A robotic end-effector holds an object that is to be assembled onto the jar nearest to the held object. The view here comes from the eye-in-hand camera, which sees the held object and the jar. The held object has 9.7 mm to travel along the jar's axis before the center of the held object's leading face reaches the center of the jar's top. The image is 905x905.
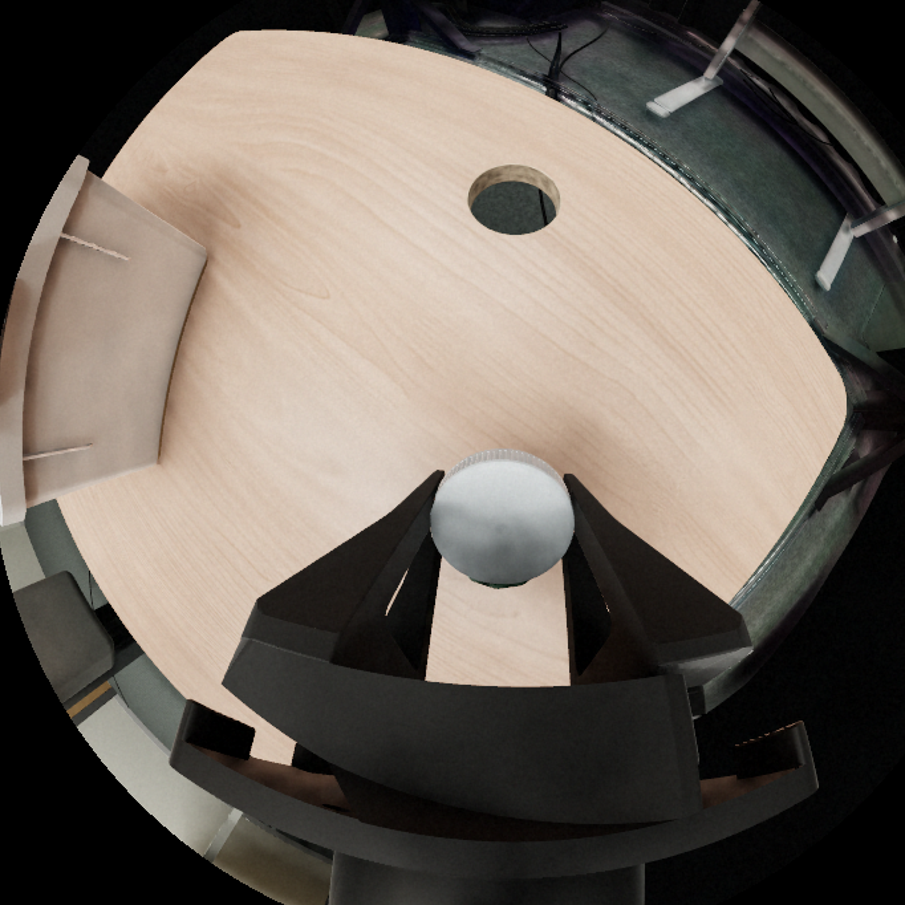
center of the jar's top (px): [501, 543]
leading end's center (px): [502, 513]
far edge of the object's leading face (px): [502, 567]
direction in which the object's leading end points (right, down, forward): [0.03, -0.30, 0.95]
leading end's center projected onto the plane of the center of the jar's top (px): [502, 505]
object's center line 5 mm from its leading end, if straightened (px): [502, 518]
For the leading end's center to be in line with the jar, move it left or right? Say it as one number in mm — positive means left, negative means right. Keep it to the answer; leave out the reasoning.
0.4
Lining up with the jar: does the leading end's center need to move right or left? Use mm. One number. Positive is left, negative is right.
0.4
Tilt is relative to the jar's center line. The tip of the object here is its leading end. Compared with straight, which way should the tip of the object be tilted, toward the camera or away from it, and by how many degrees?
Away from the camera, 13°
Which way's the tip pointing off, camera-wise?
Toward the camera.
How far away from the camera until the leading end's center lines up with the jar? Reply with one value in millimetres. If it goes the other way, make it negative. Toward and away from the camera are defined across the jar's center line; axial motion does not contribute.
13.5
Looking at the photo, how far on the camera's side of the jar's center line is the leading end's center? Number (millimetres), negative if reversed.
13.5
